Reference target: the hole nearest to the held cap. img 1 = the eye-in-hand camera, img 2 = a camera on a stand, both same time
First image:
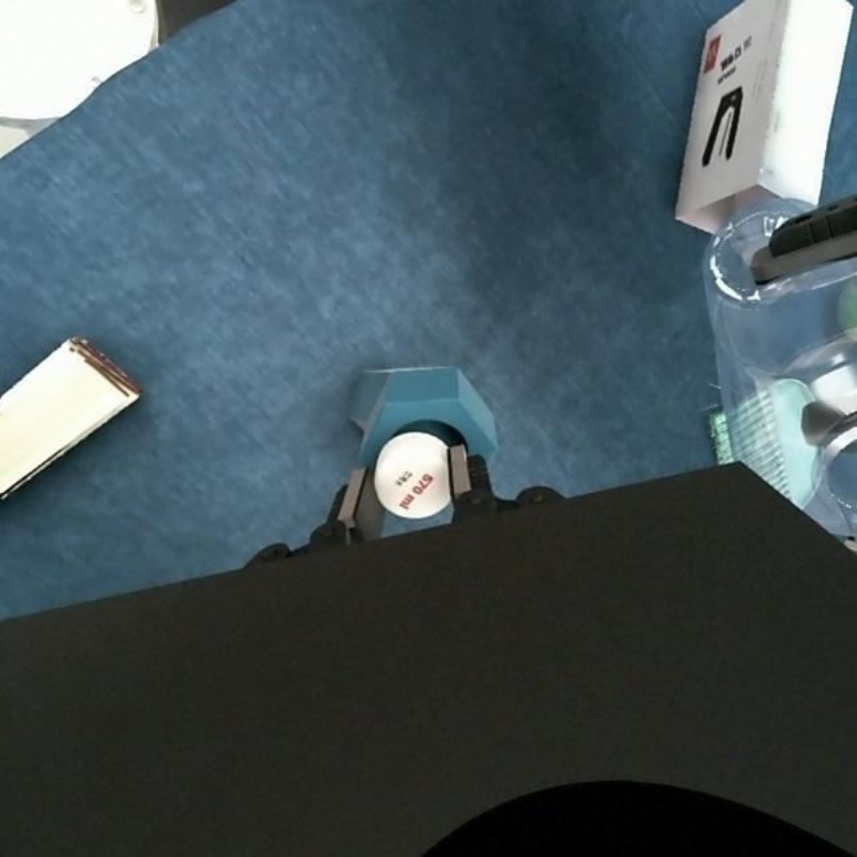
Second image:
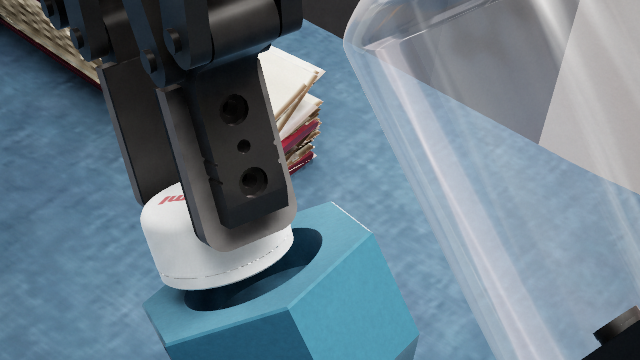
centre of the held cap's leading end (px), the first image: (416, 465)
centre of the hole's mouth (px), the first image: (427, 453)
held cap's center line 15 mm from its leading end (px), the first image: (414, 484)
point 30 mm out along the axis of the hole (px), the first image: (425, 501)
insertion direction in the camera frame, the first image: [0.02, -0.56, 0.83]
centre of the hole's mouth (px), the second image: (252, 268)
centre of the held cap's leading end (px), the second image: (227, 258)
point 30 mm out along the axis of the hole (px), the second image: (195, 154)
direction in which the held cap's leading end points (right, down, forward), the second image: [0.28, 0.91, 0.32]
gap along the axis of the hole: 3 mm
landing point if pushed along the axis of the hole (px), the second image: (233, 269)
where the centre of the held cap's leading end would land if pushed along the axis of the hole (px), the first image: (416, 461)

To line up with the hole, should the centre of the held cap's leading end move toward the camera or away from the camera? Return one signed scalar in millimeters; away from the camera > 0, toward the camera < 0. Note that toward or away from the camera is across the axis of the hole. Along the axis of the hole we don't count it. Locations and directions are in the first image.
-4

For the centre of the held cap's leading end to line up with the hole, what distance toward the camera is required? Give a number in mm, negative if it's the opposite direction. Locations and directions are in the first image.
4

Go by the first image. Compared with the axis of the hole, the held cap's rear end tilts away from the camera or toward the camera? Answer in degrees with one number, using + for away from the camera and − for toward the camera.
-8

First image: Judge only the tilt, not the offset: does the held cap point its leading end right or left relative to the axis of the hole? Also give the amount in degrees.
0°

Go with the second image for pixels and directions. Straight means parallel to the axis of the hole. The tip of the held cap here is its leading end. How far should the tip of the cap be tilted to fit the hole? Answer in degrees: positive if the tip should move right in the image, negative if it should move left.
+8°
